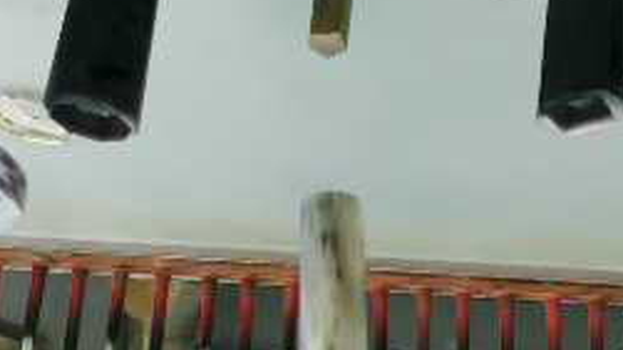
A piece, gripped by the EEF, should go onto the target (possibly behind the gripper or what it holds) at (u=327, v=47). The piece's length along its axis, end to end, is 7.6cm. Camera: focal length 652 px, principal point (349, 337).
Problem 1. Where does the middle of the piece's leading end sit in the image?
(331, 208)
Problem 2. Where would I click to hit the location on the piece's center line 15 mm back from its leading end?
(332, 277)
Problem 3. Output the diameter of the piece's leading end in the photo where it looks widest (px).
63 px
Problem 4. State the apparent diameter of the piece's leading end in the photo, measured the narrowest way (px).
34 px
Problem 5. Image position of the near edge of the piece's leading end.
(333, 190)
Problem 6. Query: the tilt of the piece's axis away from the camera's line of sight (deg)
58°
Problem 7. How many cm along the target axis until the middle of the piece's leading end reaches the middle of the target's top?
3.50 cm
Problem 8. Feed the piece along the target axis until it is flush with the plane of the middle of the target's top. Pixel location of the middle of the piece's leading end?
(344, 48)
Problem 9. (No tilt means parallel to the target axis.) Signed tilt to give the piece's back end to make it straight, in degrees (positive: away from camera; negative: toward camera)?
+10°
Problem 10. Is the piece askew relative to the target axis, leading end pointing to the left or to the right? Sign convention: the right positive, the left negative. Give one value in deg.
-5
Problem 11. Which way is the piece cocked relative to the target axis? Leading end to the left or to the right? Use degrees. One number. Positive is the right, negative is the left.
-5
